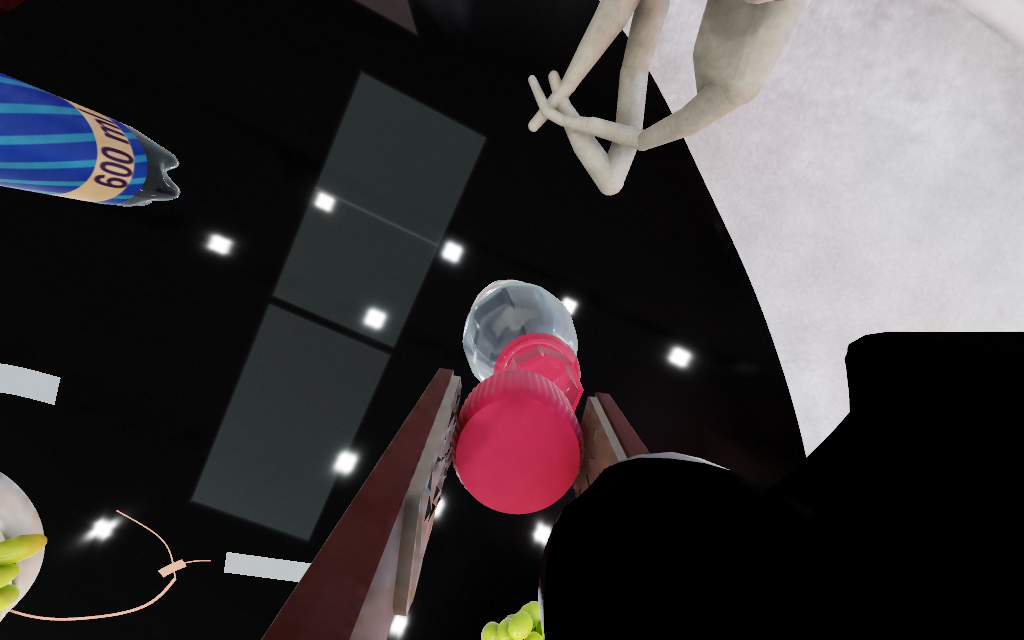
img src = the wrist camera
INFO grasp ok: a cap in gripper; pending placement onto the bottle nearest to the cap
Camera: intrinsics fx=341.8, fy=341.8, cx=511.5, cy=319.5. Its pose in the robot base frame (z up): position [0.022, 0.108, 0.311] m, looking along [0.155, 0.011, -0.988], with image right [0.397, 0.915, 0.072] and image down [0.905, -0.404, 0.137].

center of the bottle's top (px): (544,391)
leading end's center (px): (516,425)
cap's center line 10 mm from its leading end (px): (517,443)
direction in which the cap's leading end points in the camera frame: [0.00, -0.13, 0.99]
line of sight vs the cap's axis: 25 degrees
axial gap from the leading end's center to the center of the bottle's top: 18 mm
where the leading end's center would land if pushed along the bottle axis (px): (511,400)
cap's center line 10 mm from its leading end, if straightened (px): (520,444)
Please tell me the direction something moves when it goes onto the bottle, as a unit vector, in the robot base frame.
[0.00, 0.00, -1.00]
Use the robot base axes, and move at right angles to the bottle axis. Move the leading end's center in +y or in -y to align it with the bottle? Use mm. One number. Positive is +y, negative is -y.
+11
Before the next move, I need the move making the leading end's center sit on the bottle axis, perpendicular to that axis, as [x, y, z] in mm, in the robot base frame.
[1.7, 10.6, 0.0]
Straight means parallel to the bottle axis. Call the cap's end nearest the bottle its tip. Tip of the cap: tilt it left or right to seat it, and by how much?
Left by 4°
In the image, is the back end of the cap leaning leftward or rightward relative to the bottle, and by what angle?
Leftward, 4°
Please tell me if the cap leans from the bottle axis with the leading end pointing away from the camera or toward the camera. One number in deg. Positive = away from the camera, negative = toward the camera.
+2
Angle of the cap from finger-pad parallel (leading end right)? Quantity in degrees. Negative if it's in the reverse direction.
+1
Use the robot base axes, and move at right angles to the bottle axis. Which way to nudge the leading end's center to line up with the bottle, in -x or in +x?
+x
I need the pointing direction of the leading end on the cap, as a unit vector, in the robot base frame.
[0.03, 0.06, -1.00]
